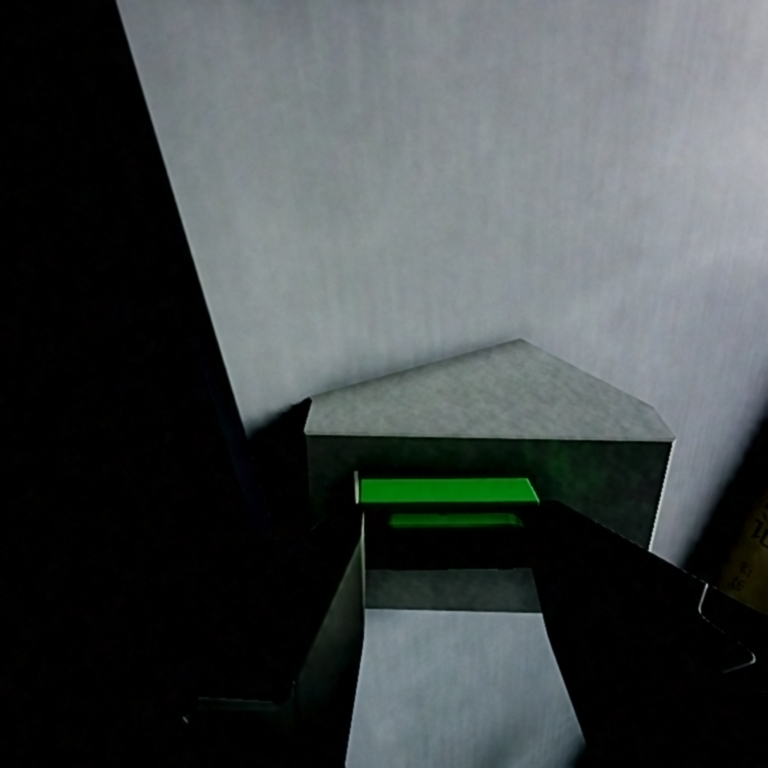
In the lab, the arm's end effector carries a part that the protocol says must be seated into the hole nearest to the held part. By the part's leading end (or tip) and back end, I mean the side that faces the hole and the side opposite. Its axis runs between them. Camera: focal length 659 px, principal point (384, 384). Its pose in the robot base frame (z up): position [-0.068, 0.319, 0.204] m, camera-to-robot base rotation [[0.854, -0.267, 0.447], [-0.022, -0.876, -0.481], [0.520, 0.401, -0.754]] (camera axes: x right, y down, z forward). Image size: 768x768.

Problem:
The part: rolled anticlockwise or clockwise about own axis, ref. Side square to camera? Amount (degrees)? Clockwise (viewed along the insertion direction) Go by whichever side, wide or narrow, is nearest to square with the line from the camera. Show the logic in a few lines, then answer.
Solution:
Across its leading end, its midline runs from (360, 510) to (527, 509)
Square to the camera, that would run from (362, 524) to (527, 495)
So it's rolled about 11° clockwise
Final answer: Clockwise, 11°
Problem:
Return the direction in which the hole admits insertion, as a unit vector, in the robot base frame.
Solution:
[0.54, -0.06, -0.84]
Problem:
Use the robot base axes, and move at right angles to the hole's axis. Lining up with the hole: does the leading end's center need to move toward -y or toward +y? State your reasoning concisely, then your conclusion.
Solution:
Move to the right ≈ 0.0 mm, along [0.84, 0.09, 0.54]
Move away from the viewer ≈ 5.4 mm, along [0.04, -0.99, 0.09]
y: 0.0 × 0.09 + 5.4 × -0.99 = -5.3 mm
Final answer: -y
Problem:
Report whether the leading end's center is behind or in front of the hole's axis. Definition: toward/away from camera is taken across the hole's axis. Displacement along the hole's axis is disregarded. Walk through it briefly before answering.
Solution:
Leading end at (444, 510), hole at (444, 512)
Gap along the axis ≈ 6.7 mm
Pushed straight in, it lands at (442, 488)
Its miss has a component of 24.0 px toward the viewer
Scale that way ≈ 4.44 px/mm
Offset = 24.0 / 4.44 = 5.4 mm
Final answer: In front
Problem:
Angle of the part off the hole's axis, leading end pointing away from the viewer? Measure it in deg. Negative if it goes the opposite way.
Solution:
6
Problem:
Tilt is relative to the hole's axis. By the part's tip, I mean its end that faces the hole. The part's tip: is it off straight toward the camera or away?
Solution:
Away, by 6°.
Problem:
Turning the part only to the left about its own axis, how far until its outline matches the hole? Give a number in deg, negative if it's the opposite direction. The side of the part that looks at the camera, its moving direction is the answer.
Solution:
-1
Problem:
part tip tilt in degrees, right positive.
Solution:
-3
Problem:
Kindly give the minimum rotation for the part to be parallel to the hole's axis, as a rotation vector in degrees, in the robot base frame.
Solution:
[5, -2, 3]
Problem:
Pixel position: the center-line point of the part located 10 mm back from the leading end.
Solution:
(450, 542)
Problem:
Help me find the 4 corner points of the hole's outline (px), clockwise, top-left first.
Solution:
(354, 470), (539, 474), (529, 551), (355, 547)
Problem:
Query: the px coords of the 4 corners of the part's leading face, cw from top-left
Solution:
(359, 478), (530, 476), (525, 540), (361, 542)
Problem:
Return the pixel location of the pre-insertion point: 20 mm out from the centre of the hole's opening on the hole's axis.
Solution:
(450, 587)
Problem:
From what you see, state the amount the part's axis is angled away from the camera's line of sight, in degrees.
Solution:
31°
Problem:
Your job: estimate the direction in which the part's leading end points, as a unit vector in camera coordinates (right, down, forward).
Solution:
[-0.01, -0.33, 0.94]
